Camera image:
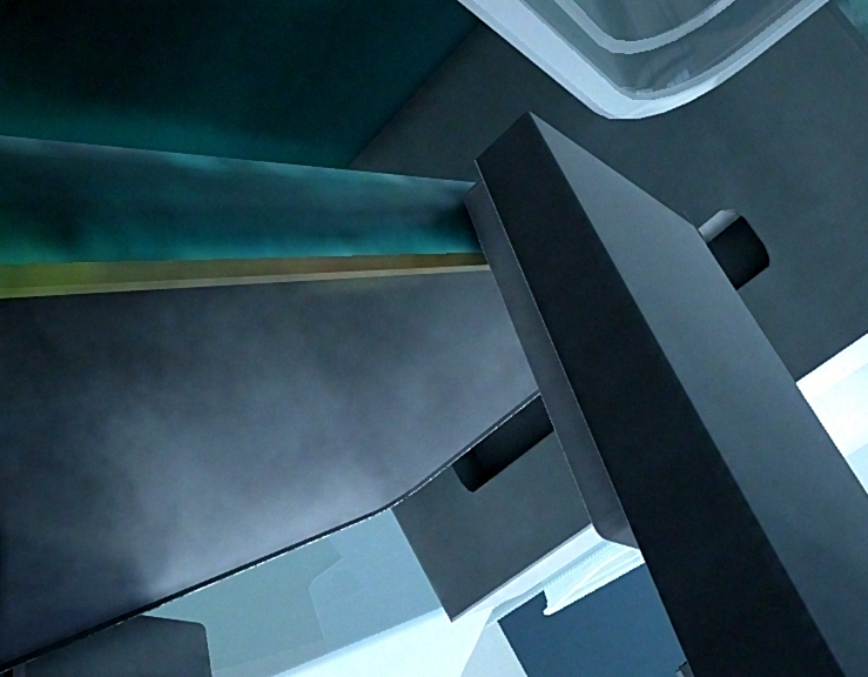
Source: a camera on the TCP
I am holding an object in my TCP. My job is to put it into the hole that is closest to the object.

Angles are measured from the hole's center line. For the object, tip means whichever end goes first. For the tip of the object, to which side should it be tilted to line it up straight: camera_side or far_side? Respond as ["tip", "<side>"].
["tip", "camera_side"]
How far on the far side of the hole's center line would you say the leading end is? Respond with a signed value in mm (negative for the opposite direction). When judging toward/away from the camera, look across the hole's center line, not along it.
-3.9
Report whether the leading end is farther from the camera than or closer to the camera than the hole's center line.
closer
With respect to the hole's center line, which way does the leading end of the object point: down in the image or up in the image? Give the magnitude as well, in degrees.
up, 4.0°
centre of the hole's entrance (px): (588, 361)
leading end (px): (529, 368)
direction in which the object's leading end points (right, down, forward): [0.48, -0.08, 0.87]
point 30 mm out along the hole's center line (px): (503, 369)
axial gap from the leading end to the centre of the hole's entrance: 28.0 mm
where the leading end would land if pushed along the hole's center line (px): (606, 361)
